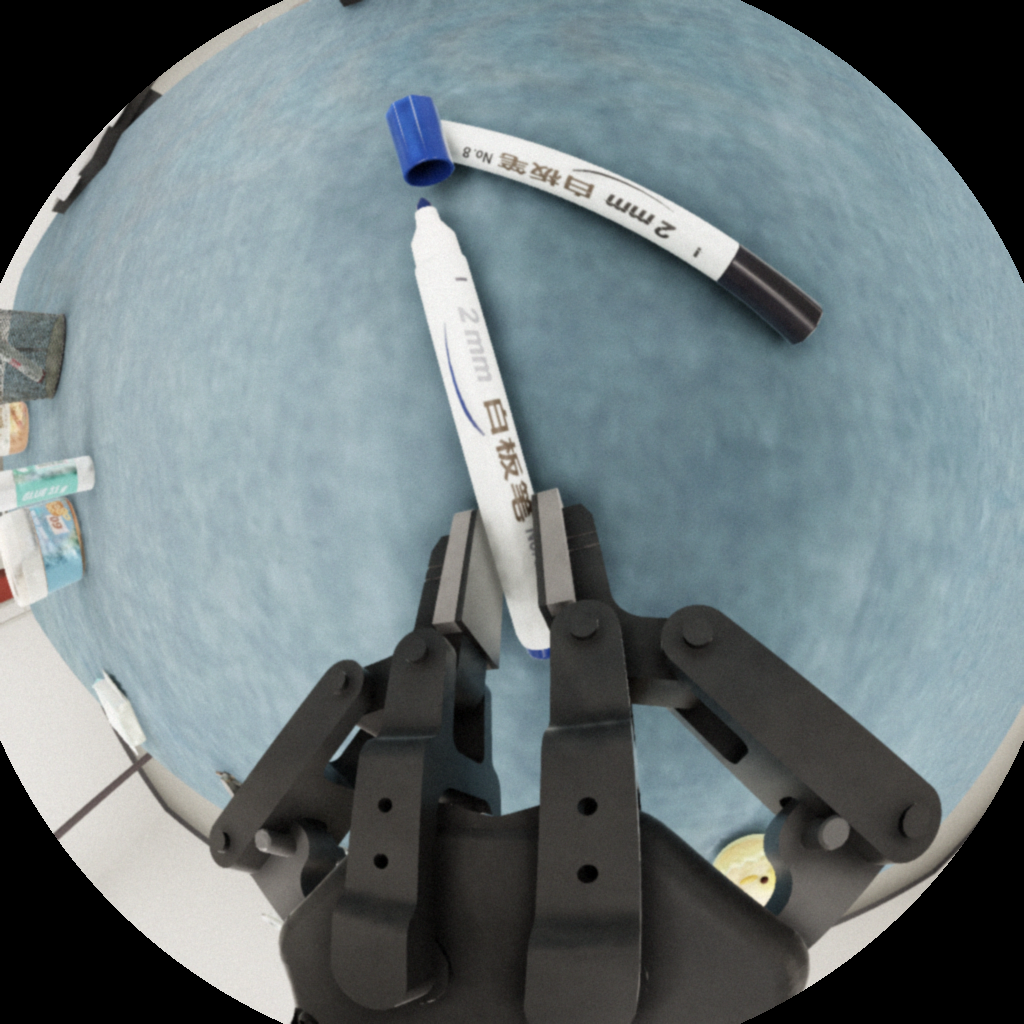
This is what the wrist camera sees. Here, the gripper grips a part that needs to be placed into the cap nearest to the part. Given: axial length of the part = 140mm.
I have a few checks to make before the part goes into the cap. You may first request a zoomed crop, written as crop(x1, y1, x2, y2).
crop(340, 130, 500, 290)
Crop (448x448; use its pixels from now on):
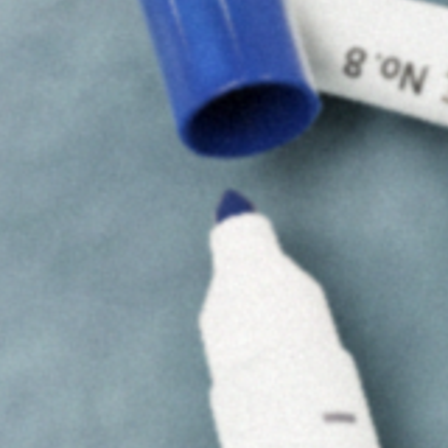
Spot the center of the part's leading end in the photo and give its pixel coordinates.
(229, 193)
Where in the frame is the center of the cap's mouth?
(250, 120)
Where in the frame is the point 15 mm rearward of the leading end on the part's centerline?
(257, 295)
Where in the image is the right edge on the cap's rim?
(312, 105)
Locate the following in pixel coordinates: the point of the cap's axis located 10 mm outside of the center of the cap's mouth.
(270, 189)
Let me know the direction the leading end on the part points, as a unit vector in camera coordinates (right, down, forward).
[-0.27, -0.95, -0.16]
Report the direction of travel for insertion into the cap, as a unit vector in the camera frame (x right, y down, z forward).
[-0.26, -0.93, -0.27]
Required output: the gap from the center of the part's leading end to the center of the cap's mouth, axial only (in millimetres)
5.3
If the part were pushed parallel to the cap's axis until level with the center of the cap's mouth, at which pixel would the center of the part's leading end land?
(219, 158)
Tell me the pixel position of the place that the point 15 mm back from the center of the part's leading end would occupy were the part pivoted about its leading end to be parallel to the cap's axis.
(259, 301)
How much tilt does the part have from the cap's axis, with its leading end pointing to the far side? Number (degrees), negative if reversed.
6
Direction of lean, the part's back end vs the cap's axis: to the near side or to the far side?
Near side
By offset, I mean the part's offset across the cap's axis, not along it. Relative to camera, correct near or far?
Near
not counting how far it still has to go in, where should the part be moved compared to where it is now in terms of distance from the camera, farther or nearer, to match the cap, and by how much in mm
nearer, 5.8 mm
